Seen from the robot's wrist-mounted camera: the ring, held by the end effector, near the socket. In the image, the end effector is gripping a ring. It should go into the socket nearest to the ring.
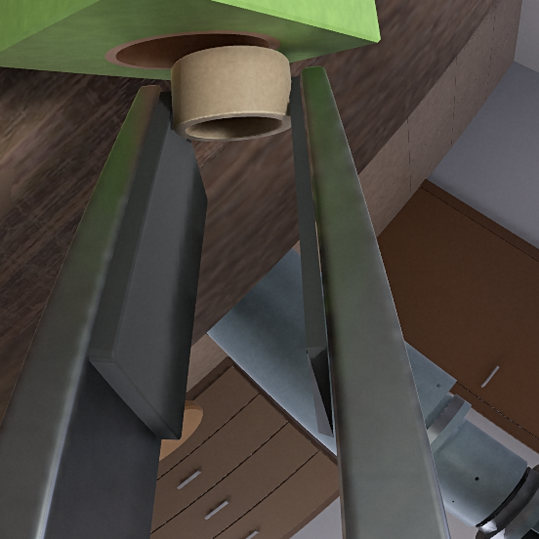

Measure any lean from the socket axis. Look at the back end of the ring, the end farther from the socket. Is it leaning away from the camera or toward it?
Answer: Toward it
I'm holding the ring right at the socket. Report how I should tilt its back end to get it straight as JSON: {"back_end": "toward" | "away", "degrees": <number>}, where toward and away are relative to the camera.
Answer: {"back_end": "away", "degrees": 9.7}
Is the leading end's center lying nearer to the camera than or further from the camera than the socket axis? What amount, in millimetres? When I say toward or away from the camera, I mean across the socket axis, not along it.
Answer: 3.9 mm further
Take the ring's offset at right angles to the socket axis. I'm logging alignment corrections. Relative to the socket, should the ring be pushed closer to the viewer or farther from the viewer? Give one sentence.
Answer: It should be pushed closer to the viewer.
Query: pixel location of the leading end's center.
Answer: (229,67)
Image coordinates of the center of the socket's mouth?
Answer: (193,53)
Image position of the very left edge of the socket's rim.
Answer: (117,59)
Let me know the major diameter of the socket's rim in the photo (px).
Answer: 155
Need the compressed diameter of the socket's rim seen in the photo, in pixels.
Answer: 32
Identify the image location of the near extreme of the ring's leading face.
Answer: (230,45)
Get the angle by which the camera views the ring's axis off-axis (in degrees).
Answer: 70.5
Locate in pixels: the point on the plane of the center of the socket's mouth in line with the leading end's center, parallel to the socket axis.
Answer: (228,54)
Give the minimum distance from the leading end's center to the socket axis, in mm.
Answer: 7.2
